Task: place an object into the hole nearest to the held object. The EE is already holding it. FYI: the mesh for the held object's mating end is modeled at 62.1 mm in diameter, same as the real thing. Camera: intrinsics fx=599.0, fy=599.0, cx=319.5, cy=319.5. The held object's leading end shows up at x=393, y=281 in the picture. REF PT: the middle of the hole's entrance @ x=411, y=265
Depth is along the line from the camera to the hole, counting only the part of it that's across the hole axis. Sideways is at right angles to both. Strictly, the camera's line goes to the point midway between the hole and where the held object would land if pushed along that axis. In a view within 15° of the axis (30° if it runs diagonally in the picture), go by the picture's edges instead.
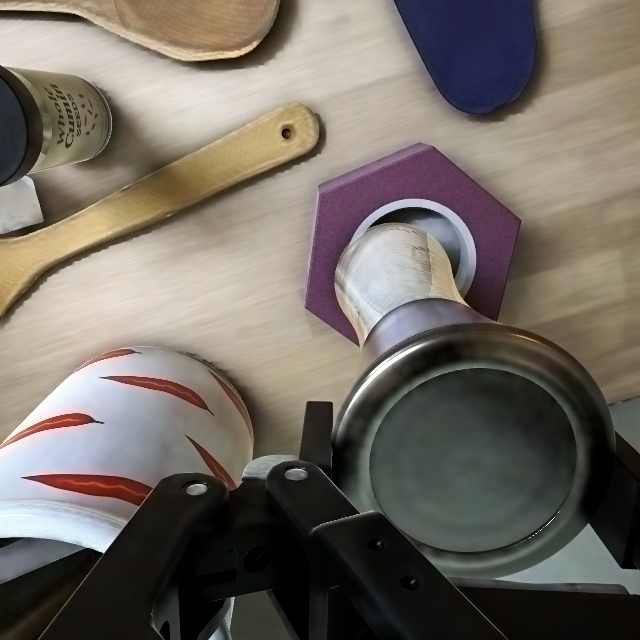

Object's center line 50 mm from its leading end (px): x=403, y=305
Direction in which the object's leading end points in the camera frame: [0.02, -0.28, 0.96]
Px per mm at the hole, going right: 1.9
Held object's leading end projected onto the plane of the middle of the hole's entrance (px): x=390, y=275
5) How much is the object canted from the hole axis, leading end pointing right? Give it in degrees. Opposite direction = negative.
1
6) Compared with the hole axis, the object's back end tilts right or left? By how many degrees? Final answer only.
Left, 1°
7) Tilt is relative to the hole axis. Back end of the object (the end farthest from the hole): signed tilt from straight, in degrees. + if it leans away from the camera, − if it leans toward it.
-4°
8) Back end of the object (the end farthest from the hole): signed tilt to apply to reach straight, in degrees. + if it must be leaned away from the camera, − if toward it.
4°
